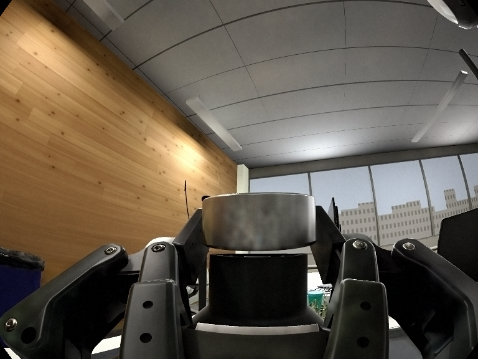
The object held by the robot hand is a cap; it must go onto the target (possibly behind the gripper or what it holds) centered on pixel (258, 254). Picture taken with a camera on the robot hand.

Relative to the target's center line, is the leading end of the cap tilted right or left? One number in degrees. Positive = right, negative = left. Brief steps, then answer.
Leading end at [259, 244]
20 mm back along its center line: [258, 205]
If it were straight, that would be at [259, 205]
The difference has a component of 0.4 px left
At about 1.96 px/mm, that's 0.4 / 1.96 = 0.2 mm
Its back end leans asin(0.2 / 20) = 1° that way, so its leading end points right
Answer: 1
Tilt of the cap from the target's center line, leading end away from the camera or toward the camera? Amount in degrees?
Away, 6°
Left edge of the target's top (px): [210, 253]
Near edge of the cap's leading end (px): [259, 251]
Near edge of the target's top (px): [258, 256]
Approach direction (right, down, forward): [-0.02, 0.94, -0.34]
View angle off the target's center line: 88°
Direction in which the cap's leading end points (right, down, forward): [0.00, 0.97, -0.23]
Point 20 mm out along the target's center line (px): [258, 215]
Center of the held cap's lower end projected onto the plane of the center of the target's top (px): [259, 254]
